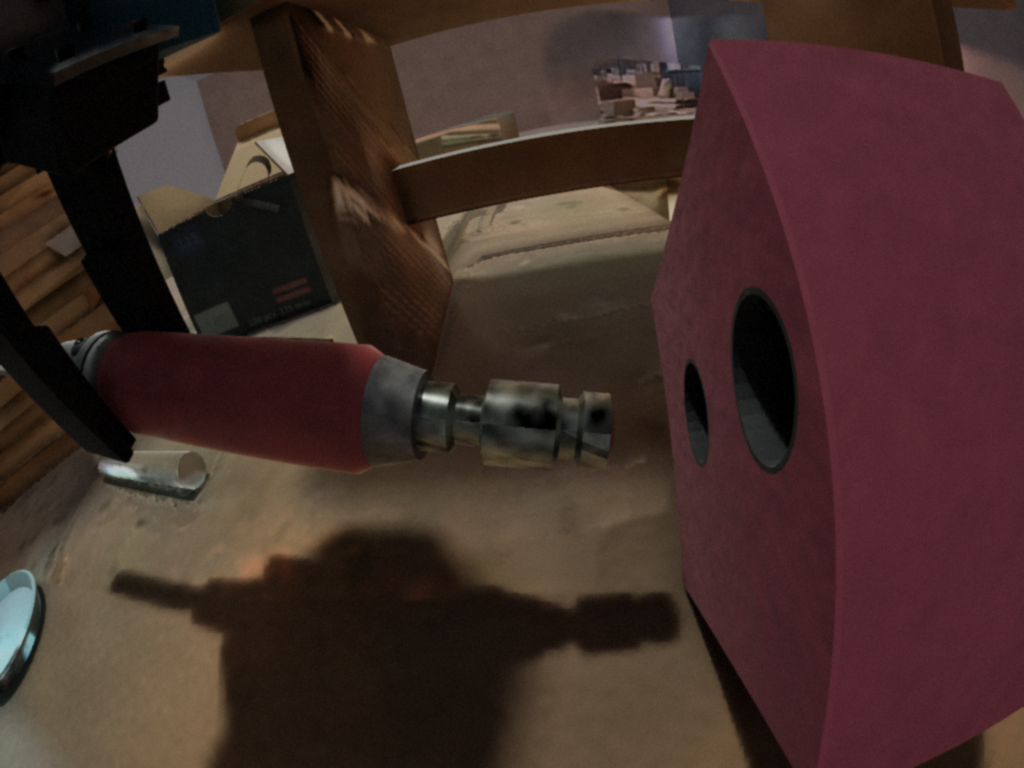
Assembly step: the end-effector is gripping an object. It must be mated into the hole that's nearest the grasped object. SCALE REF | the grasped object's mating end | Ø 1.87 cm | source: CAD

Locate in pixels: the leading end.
(610, 432)
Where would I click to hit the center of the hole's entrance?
(695, 413)
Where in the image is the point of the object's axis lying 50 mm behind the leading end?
(364, 409)
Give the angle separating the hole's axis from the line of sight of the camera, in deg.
78 degrees
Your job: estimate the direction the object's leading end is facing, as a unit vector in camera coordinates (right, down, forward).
[0.99, 0.08, -0.08]
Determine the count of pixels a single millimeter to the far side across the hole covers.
1.0
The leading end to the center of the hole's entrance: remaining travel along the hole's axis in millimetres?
17.2 mm
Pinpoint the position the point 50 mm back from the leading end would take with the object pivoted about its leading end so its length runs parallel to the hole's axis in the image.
(375, 454)
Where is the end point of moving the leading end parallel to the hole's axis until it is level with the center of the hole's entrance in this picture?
(696, 421)
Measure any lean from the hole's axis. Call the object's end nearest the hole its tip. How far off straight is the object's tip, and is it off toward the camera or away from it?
7°, away from the camera
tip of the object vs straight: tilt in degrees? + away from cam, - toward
+7°
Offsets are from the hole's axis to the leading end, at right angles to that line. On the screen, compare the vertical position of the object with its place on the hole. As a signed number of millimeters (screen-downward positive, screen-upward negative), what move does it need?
-1.7 mm
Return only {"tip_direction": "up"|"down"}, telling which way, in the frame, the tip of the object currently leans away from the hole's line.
{"tip_direction": "down"}
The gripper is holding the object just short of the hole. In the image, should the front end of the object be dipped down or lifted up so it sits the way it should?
up
